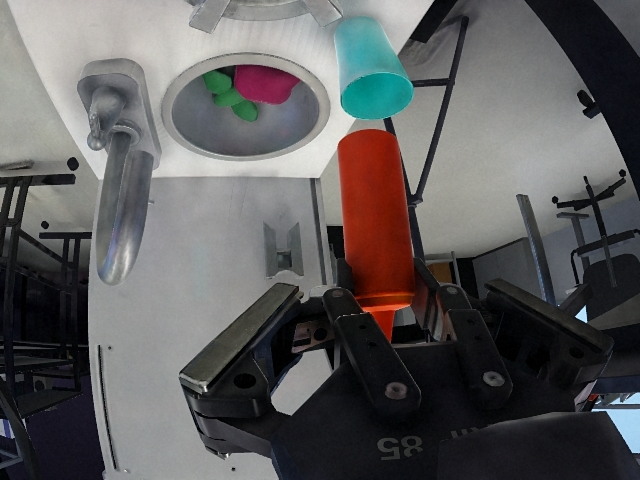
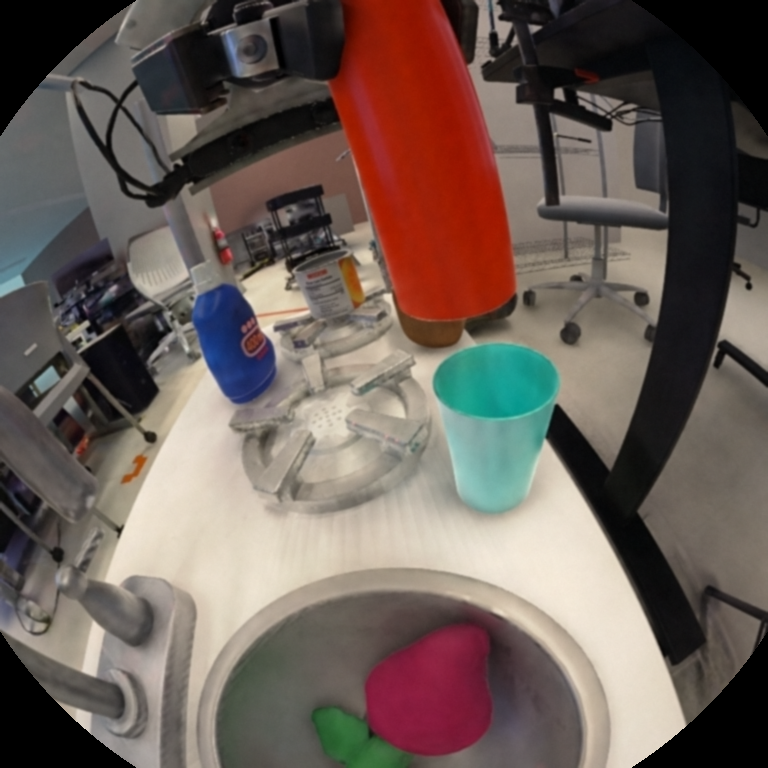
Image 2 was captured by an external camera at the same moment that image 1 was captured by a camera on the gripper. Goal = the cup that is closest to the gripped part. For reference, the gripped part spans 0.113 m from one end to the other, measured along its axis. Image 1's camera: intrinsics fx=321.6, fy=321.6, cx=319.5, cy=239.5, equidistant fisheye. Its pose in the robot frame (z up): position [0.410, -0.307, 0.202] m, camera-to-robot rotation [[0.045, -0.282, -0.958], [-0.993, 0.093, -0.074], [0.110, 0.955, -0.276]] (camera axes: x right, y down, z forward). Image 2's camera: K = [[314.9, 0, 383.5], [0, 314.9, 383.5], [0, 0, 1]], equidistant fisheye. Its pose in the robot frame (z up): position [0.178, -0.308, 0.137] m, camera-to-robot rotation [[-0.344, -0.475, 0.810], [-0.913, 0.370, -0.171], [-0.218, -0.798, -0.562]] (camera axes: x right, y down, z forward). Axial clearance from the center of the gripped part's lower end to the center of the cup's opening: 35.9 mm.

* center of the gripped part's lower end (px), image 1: (367, 145)
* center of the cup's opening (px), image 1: (377, 98)
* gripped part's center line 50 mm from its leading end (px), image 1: (376, 227)
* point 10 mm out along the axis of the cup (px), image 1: (380, 109)
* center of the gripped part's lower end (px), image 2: (457, 293)
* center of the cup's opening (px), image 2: (496, 375)
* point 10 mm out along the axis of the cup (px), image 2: (495, 352)
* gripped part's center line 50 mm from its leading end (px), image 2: (414, 123)
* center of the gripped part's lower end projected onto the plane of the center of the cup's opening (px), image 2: (467, 389)
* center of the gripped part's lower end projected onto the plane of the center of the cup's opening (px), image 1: (357, 98)

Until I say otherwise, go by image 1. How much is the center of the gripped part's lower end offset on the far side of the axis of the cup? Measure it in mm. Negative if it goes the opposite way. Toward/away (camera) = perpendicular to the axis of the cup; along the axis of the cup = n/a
-3.8

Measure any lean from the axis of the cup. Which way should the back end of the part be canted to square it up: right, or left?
It should be canted right.

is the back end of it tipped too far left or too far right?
left

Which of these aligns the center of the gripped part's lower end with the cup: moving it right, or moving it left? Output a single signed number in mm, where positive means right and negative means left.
12.8
